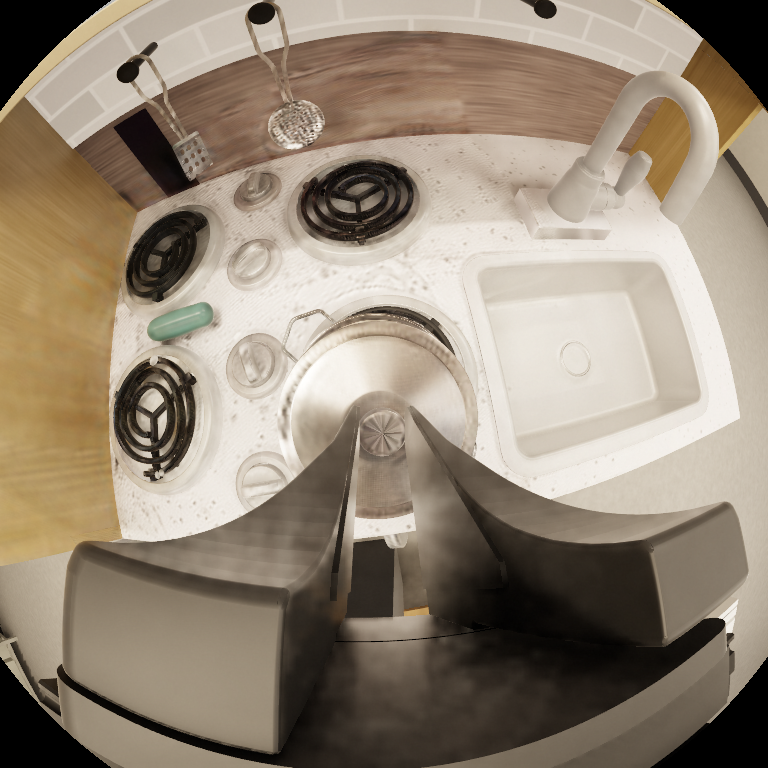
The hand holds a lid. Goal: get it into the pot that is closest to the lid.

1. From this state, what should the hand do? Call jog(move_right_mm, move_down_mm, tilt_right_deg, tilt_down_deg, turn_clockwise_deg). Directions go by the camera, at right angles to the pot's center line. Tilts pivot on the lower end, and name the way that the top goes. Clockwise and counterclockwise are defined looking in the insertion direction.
jog(-5.3, -19.2, -7, -14, 0)
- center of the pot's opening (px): (373, 395)
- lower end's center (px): (379, 425)
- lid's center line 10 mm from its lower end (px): (381, 429)
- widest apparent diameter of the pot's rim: 167 px
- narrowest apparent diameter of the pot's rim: 162 px
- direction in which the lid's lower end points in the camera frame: [-0.08, -0.06, 0.99]
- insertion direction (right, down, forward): [0.04, 0.18, 0.98]

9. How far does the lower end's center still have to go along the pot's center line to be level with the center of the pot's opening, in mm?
Hard to tell when looking along the axis: roughly 20 to 40 mm. A look from the side would help.
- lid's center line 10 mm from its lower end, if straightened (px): (378, 424)
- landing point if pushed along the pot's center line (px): (382, 428)
